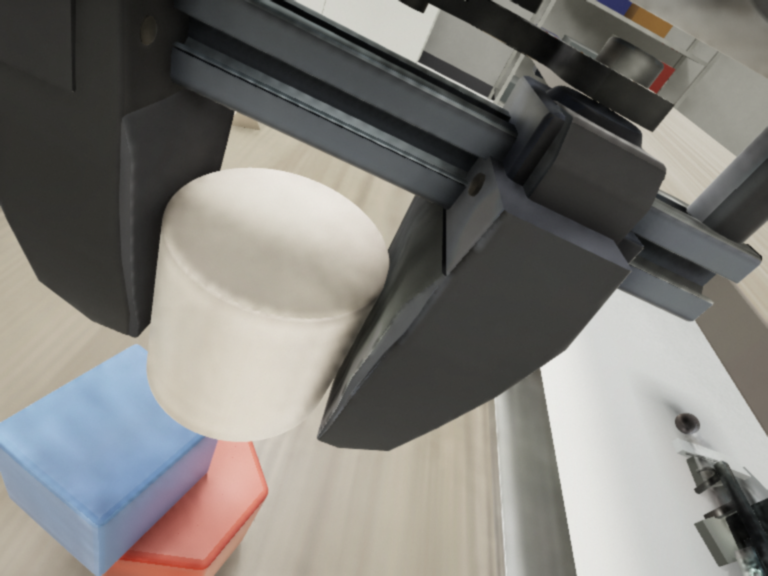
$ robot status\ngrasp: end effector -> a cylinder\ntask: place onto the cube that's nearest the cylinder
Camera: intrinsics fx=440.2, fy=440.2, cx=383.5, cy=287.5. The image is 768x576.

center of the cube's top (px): [119, 420]
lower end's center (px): [244, 361]
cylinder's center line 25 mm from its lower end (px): [279, 254]
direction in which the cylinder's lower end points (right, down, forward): [-0.39, 0.68, 0.62]
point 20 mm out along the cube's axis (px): [121, 361]
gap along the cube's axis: 28.5 mm
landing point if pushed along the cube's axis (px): [219, 440]
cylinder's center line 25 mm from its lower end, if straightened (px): [279, 253]
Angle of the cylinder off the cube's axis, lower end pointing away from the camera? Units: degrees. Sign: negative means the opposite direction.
+1
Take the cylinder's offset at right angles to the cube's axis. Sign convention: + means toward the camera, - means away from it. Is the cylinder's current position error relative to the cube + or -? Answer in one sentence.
The error is +.
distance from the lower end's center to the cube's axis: 19.5 mm
